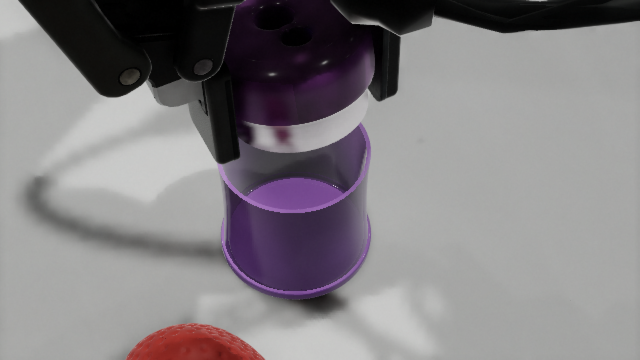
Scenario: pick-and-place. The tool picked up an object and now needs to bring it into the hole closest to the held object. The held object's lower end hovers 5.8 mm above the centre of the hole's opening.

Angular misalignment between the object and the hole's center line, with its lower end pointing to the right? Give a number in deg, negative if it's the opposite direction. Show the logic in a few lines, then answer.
Lower end at [298, 106]
20 mm back along its center line: [288, 48]
If it were straight, that would be at [297, 57]
The difference has a component of 8.6 px to the left
At about 3.72 px/mm, that's 8.6 / 3.72 = 2.3 mm
Its top leans asin(2.3 / 20) = 7° that way, so its lower end points to the right
Answer: 7

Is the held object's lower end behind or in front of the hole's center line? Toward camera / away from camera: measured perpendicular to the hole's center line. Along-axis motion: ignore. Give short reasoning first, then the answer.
Lower end at [298, 106], hole at [293, 150]
Gap along the axis ≈ 5.8 mm
Pushed straight in, it lands at [298, 119]
Its miss has a component of 30.4 px away from the viewer
Scale that way ≈ 2.71 px/mm
Offset = 30.4 / 2.71 = 11.2 mm
Answer: behind

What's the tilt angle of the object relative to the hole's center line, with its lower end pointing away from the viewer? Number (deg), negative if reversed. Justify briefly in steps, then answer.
Lower end at [298, 106]
20 mm back along its center line: [288, 48]
If it were straight, that would be at [297, 57]
The difference has a component of 9.8 px away from the viewer
At about 2.69 px/mm, that's 9.8 / 2.69 = 3.6 mm
Its top leans asin(3.6 / 20) = 10° that way, so its lower end points toward the viewer
Answer: -10

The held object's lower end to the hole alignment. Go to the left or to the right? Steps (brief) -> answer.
Lower end at [298, 106], hole at [293, 150]
Gap along the axis ≈ 5.8 mm
Pushed straight in, it lands at [298, 119]
Its miss has a component of 5.7 px to the right
Scale that way ≈ 3.53 px/mm
Offset = 5.7 / 3.53 = 1.6 mm
Answer: left
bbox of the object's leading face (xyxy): [228, 64, 367, 153]
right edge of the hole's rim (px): [367, 148]
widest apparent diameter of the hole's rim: 147 px
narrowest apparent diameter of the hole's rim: 113 px
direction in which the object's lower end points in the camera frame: [0.12, 0.74, 0.67]
